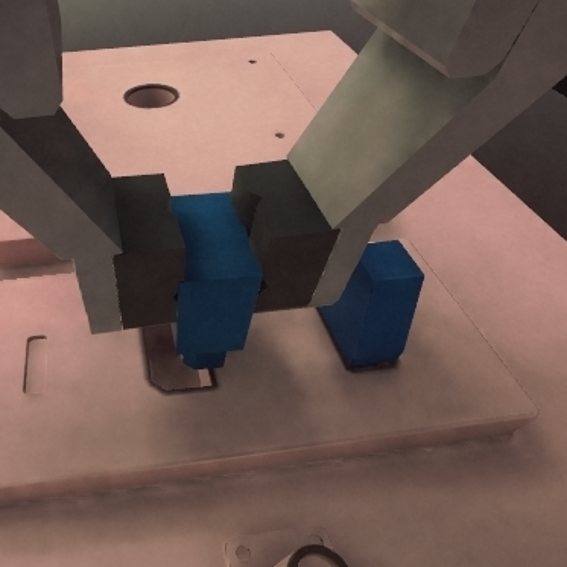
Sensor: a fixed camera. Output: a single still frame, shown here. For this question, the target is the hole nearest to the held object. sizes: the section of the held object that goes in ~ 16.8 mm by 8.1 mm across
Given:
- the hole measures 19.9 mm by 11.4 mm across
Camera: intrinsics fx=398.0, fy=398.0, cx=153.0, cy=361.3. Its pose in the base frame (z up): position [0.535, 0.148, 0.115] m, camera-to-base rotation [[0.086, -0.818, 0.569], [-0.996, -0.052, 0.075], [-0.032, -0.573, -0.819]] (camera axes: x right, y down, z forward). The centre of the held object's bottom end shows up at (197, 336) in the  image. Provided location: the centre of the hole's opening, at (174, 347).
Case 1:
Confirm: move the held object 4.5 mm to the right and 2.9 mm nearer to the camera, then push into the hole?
Not yet. That move goes the wrong way. Move the held object 4.5 mm to the left and 2.9 mm nearer to the camera. Then guide it straight in.
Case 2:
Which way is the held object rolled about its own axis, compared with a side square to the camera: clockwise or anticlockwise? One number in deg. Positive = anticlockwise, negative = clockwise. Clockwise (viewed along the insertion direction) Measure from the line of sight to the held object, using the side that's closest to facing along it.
13.4
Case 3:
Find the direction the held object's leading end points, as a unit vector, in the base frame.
[-0.01, 0.01, -1.00]
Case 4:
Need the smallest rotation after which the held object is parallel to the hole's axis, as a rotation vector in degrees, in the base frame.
[0, -1, 0]
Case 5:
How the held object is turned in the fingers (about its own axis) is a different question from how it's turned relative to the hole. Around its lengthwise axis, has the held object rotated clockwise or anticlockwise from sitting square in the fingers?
clockwise
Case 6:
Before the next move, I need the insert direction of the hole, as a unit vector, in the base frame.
[0.00, 0.00, -1.00]
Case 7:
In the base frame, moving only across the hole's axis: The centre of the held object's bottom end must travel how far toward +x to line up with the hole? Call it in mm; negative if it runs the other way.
-2.9
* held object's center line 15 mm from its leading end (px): (202, 282)
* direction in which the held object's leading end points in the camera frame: [0.02, 0.58, 0.81]
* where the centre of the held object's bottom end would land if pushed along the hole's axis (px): (197, 336)
